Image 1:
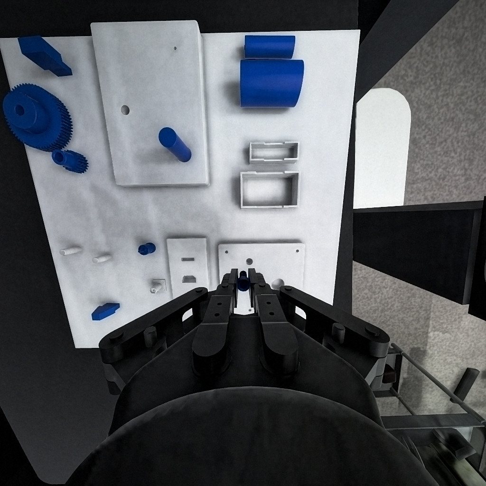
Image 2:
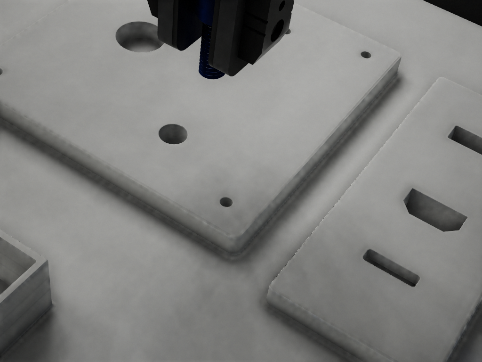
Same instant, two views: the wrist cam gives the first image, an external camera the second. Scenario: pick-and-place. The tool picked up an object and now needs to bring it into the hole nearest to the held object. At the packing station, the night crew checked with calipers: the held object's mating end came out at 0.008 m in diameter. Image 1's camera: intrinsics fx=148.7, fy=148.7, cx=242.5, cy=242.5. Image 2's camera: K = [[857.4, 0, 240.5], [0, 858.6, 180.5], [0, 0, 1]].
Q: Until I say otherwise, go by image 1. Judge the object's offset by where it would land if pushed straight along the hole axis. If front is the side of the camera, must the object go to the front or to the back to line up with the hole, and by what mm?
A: To the front, 5.9 mm.
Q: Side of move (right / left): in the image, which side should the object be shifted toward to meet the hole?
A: Right
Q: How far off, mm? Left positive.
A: 8.2 mm
